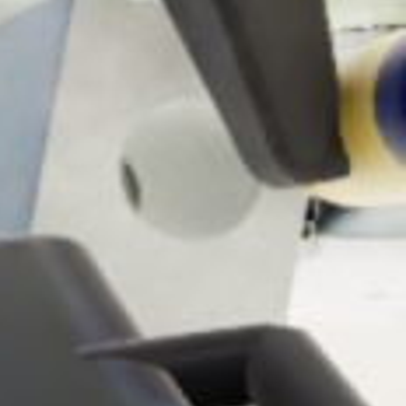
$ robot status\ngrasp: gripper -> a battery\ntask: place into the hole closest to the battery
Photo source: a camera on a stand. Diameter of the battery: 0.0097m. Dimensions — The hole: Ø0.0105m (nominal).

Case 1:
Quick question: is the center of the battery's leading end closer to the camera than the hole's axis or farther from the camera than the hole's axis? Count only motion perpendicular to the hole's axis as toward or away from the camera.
farther
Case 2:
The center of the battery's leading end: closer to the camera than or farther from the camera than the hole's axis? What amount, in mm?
3.1 mm farther
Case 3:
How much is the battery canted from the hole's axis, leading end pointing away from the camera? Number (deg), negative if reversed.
15.3
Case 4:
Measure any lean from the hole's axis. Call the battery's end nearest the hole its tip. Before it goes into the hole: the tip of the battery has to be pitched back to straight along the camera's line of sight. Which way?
Toward the lens
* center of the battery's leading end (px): (354, 131)
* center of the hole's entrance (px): (191, 170)
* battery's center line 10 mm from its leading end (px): (385, 124)
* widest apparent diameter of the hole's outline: 146 px
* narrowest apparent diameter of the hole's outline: 140 px
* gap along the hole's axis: 19.9 mm
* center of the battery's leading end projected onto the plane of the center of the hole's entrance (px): (232, 161)
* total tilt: 15.3°
